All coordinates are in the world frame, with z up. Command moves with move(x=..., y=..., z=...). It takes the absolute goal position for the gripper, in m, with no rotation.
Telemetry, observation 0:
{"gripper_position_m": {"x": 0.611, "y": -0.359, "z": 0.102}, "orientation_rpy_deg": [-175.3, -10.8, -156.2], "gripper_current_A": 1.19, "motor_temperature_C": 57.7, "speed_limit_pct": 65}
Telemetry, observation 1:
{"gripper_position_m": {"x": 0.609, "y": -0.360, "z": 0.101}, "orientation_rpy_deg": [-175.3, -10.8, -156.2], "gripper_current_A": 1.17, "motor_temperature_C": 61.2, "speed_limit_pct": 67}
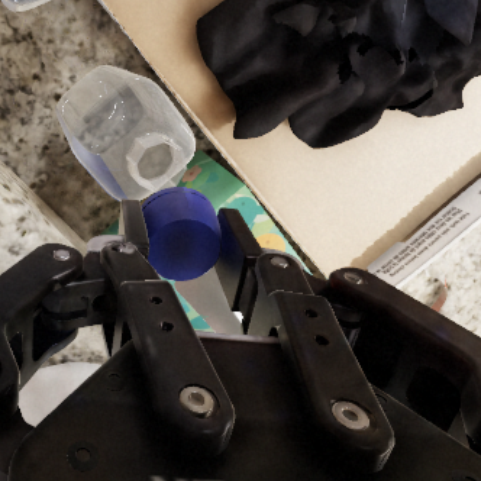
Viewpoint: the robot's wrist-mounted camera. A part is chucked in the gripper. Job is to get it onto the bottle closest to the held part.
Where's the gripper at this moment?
{"x": 0.609, "y": -0.360, "z": 0.101}
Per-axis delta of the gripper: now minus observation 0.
{"x": -0.002, "y": -0.001, "z": -0.001}
